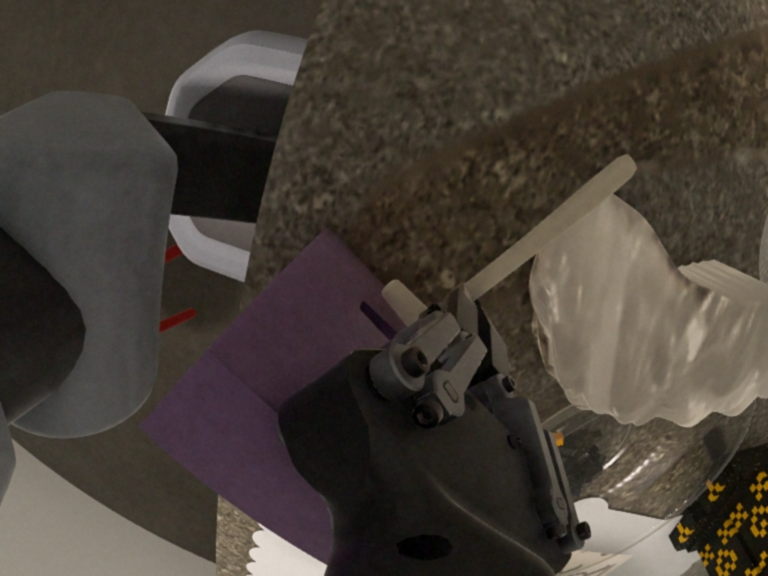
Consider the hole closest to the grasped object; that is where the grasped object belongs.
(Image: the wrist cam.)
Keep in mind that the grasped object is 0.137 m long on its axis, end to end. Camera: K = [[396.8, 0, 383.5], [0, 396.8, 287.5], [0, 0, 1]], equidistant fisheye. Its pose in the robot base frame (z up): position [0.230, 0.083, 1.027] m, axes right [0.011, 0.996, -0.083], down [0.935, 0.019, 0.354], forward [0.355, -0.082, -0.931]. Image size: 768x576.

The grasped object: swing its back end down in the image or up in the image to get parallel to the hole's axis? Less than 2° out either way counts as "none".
none
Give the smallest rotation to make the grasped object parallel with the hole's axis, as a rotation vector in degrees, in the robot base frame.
[0, 0, 1]
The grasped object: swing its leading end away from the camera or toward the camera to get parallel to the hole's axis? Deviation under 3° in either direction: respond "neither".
neither
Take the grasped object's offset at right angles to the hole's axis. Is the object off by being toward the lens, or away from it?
Away from the lens, 10.7 mm.
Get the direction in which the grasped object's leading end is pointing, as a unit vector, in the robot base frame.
[0.66, -0.75, 0.00]
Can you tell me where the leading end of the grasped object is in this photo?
[414, 334]
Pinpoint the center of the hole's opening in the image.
[401, 344]
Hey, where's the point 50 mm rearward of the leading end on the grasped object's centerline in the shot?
[496, 272]
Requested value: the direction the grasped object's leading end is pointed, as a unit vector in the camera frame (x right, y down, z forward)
[-0.74, 0.60, 0.29]
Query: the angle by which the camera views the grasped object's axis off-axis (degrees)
72°
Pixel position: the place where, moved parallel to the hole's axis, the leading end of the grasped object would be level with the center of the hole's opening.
[407, 339]
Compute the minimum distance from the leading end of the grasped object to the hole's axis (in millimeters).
10.7 mm
